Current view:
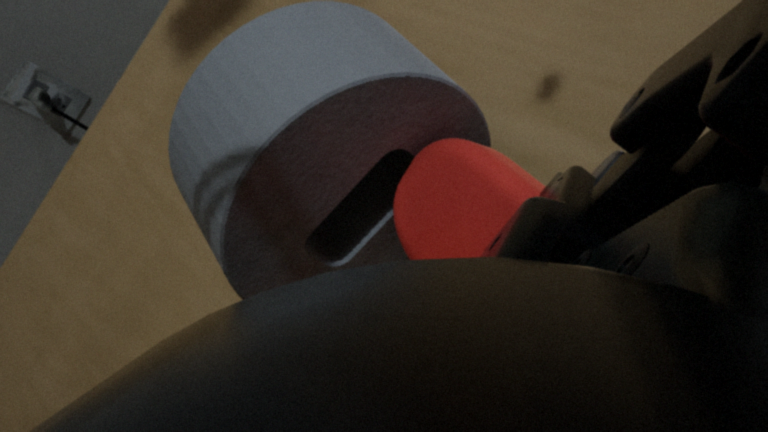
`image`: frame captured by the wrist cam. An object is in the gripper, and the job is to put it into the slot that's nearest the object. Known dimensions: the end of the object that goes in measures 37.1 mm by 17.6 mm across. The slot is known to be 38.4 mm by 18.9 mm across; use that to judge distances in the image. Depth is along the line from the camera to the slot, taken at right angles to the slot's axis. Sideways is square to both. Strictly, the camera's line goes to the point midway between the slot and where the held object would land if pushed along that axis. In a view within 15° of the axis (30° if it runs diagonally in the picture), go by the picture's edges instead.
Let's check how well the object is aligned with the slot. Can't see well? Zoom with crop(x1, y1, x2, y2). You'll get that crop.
crop(200, 0, 610, 410)
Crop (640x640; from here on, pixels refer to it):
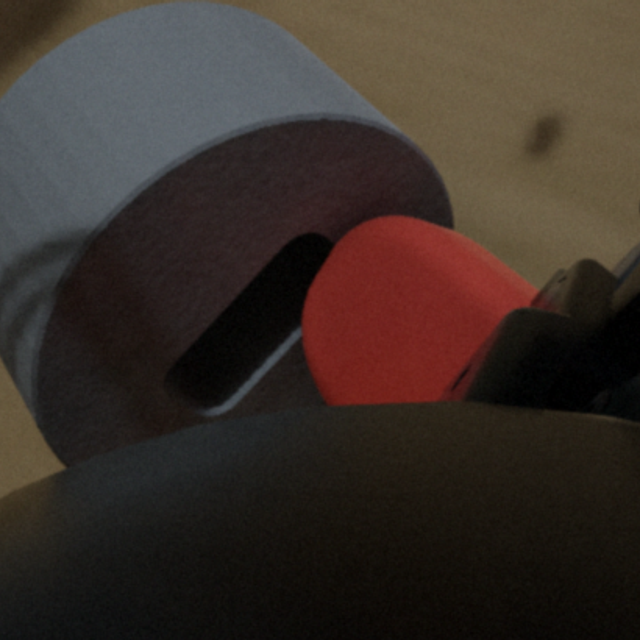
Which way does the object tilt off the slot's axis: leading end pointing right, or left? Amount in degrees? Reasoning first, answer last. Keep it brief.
Leading end at [349, 269]
20 mm back along its center line: [414, 338]
If it were straight, that would be at [413, 338]
The difference has a component of 0.7 px right
At about 6.2 px/mm, that's 0.7 / 6.2 = 0.1 mm
Its back end leans asin(0.1 / 20) = 0° that way
Final answer: 0 degrees
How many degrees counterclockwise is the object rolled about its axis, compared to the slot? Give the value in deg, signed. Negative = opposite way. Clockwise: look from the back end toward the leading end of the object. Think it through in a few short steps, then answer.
Across its leading end, its midline runs from [322, 312] to [377, 225]
Matched to the slot, that would run from [313, 308] to [386, 230]
So it's rolled about 16° counterclockwise
Final answer: +16
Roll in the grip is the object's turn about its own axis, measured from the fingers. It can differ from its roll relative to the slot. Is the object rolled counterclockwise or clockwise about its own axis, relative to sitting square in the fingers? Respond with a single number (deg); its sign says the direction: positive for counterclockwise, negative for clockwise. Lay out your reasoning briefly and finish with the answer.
Across its leading end, its midline runs from [322, 312] to [377, 225]
Square in the fingers, that would run from [317, 310] to [382, 227]
So it's rolled about 7° counterclockwise
Final answer: +7
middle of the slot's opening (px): [259, 327]
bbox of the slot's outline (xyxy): [163, 233, 353, 415]
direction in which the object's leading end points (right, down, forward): [-0.49, -0.59, 0.64]
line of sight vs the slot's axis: 49 degrees
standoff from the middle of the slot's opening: 0.5 mm
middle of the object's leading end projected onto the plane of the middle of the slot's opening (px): [348, 267]
